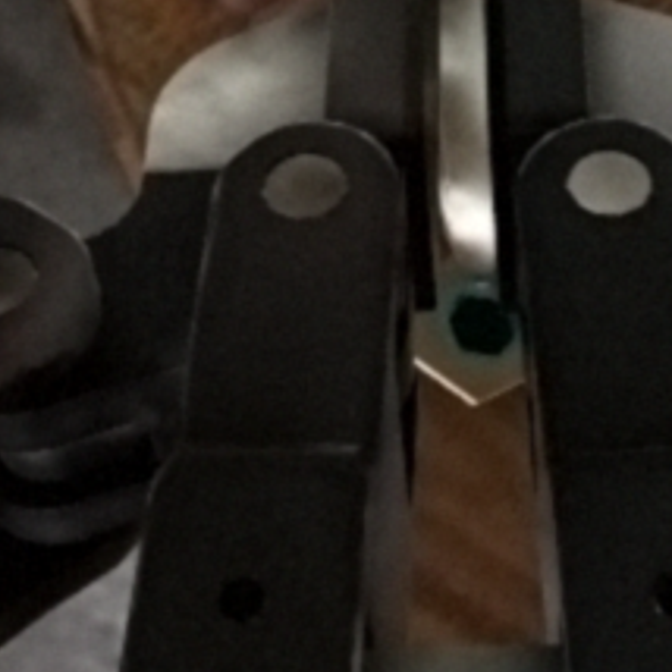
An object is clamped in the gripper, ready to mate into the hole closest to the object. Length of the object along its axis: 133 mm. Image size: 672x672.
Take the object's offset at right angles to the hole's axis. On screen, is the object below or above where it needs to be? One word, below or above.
above

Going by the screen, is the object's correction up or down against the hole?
The correction is down on the screen.

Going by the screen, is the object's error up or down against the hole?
The error is up on the screen.

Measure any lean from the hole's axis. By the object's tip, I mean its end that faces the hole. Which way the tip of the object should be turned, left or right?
It should be turned to the left.

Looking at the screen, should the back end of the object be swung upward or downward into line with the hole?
downward
